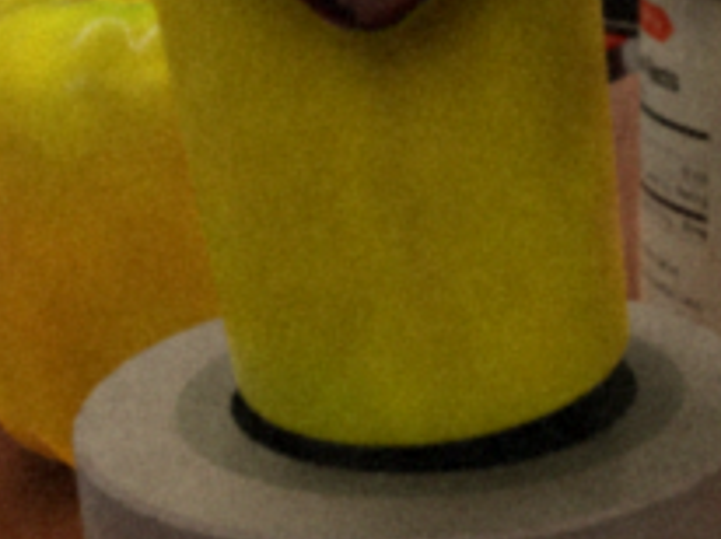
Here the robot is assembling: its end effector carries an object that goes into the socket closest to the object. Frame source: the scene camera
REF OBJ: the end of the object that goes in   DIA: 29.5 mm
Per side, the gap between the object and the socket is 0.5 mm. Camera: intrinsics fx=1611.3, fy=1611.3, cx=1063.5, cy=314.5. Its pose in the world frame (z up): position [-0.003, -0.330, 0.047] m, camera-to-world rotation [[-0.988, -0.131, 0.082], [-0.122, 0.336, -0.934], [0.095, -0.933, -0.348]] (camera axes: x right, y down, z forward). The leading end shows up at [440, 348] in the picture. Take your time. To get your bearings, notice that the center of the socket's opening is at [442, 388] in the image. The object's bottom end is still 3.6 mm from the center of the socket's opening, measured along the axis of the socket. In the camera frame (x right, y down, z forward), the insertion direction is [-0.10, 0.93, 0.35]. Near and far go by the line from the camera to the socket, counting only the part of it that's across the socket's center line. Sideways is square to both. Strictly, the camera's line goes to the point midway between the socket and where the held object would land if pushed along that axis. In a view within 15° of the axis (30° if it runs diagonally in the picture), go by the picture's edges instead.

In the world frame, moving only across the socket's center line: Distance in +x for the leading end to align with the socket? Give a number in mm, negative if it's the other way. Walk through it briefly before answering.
Move right ≈ 0.0 mm, along [-0.89, -0.46, 0.00]
Move away from the camera ≈ 0.2 mm, along [0.46, -0.89, 0.00]
x: 0.0 × -0.89 + 0.2 × 0.46 = 0.1 mm
Final answer: 0.1
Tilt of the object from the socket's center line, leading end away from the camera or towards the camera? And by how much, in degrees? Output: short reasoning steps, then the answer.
If it were straight, the object would be seen about 68° from end-on
It's seen about 62° from end-on
Its top leans 68 - 62 = 6° towards the camera, so its leading end points away from the camera
Final answer: 6° away
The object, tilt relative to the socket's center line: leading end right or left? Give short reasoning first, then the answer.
Leading end at [440, 348]
20 mm back along its center line: [403, 113]
If it were straight, that would be at [429, 103]
The difference has a component of 26.3 px left
At about 14.4 px/mm, that's 26.3 / 14.4 = 1.8 mm
Its top leans asin(1.8 / 20) = 5° that way, so its leading end points right
Final answer: Right
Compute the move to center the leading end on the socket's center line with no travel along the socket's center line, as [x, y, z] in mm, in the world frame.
[0.1, -0.2, 0.0]
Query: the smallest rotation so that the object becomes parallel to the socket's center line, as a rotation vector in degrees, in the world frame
[8, -2, 0]
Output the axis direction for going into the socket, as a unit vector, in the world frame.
[0.00, 0.00, -1.00]
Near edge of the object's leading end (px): [446, 445]
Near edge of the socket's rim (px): [445, 472]
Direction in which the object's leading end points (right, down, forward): [-0.05, 0.88, 0.47]
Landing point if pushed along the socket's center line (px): [441, 389]
